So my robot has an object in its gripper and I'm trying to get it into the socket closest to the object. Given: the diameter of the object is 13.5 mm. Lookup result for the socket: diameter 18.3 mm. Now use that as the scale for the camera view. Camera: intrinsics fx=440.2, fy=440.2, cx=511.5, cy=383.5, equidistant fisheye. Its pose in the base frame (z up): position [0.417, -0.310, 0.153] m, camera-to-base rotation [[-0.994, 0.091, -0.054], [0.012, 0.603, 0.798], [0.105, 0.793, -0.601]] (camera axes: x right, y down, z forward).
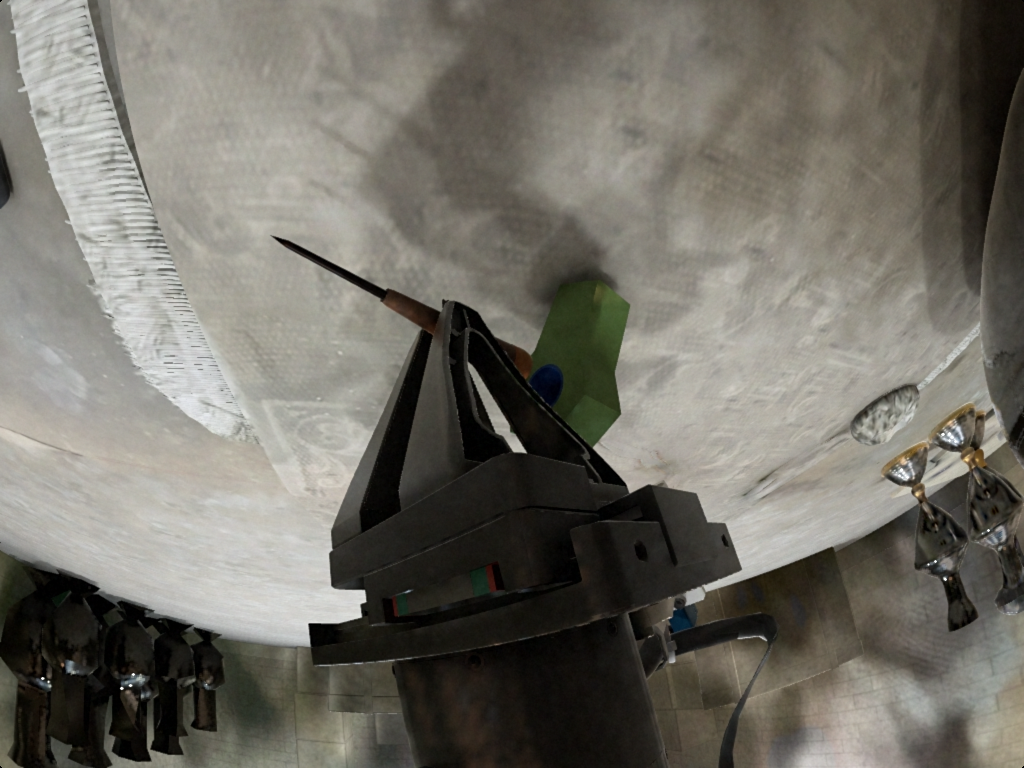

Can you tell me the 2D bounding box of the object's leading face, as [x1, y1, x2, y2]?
[512, 355, 535, 384]

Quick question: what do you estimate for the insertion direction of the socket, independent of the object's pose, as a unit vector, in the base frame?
[-0.73, 0.68, 0.00]

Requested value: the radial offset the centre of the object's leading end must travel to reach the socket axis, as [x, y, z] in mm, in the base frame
[0.0, 0.0, 4.9]

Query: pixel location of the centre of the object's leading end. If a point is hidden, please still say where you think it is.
(523, 369)

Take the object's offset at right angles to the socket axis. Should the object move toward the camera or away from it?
toward

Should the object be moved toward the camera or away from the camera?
toward the camera

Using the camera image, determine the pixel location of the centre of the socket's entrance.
(543, 389)

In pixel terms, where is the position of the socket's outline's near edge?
(557, 396)

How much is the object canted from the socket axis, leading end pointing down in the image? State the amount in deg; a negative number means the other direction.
1

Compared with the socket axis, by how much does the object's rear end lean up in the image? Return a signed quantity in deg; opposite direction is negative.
1

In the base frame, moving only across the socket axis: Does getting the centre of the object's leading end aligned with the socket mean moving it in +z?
Yes

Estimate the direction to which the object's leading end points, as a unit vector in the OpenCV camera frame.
[0.69, 0.35, 0.63]

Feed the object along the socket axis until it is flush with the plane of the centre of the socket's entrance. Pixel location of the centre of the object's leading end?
(541, 379)

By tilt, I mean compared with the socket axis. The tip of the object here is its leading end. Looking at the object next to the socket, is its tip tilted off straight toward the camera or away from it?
Its tip is tilted off away from the camera.

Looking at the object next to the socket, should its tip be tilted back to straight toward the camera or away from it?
Its tip should be tilted back toward the camera.

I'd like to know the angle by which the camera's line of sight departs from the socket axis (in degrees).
50 deg

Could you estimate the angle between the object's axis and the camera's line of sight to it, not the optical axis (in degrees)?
51 deg

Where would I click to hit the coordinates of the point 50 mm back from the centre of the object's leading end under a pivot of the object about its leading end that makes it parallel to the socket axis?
(411, 313)

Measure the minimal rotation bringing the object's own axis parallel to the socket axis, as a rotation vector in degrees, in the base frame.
[1, 1, 3]

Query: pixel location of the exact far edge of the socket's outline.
(530, 382)

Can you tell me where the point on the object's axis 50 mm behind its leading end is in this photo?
(415, 311)

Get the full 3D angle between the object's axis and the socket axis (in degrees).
3 deg
